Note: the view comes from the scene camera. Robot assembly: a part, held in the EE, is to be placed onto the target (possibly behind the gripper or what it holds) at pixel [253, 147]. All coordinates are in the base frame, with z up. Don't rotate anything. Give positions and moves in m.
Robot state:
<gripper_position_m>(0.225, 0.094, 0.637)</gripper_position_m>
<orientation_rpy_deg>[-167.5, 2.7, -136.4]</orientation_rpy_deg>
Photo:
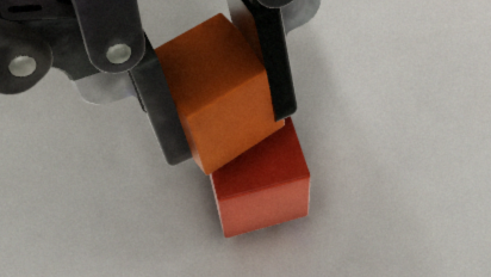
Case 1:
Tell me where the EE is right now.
(0.225, 0.094, 0.637)
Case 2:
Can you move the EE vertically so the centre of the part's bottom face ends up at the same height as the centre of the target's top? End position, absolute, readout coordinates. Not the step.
(0.225, 0.094, 0.634)
